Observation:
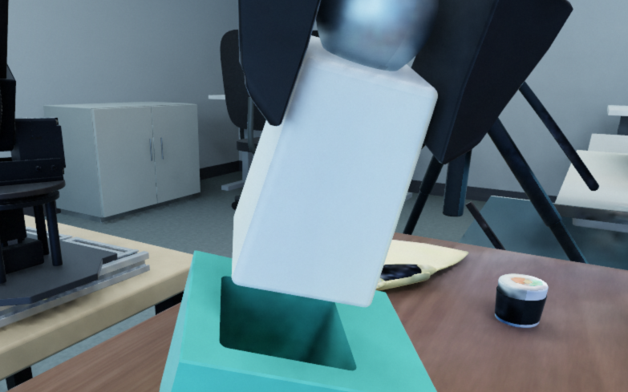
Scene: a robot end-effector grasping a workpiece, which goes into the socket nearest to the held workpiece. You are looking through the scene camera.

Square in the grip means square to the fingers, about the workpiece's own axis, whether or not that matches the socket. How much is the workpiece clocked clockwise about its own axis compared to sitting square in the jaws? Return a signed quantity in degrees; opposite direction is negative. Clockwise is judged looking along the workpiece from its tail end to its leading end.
0
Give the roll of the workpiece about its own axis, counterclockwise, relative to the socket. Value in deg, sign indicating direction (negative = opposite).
0
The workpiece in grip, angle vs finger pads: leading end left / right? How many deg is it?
left, 1°
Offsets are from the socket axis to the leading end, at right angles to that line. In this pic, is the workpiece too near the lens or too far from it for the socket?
Too far
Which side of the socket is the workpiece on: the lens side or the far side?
the far side
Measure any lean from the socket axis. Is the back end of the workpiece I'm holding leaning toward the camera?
Yes.
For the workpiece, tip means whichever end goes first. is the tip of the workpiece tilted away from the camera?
yes
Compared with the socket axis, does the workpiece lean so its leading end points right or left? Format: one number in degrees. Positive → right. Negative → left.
1
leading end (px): [296, 260]
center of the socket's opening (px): [284, 319]
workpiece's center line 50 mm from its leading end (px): [356, 81]
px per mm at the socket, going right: 3.5
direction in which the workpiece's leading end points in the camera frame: [-0.26, 0.82, 0.51]
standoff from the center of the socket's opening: 17.8 mm
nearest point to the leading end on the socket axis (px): [303, 266]
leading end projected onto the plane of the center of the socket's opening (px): [278, 312]
